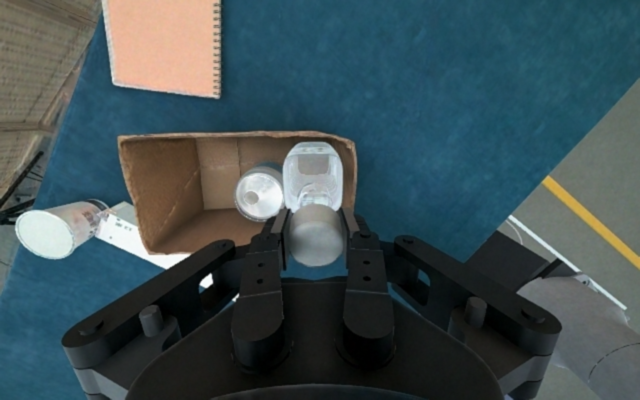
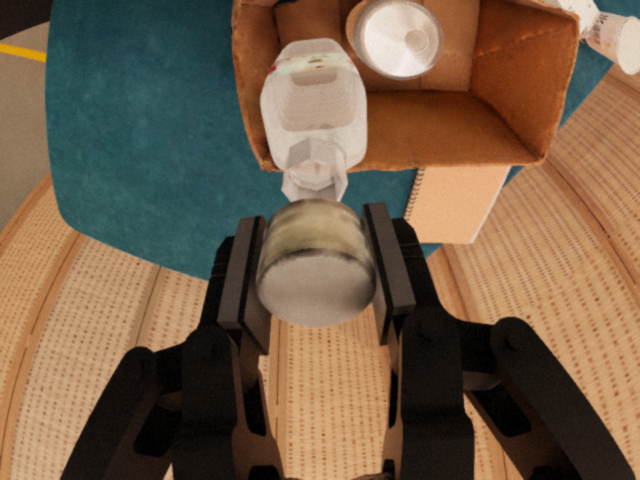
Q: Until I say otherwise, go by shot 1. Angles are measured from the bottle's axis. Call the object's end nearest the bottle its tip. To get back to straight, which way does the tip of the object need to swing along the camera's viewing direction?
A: Away from the camera
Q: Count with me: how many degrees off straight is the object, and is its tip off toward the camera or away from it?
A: 9 degrees, toward the camera.
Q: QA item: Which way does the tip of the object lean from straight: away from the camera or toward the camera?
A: The tip leans 9° toward the camera.
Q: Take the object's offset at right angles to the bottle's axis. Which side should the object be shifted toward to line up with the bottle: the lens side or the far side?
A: the lens side
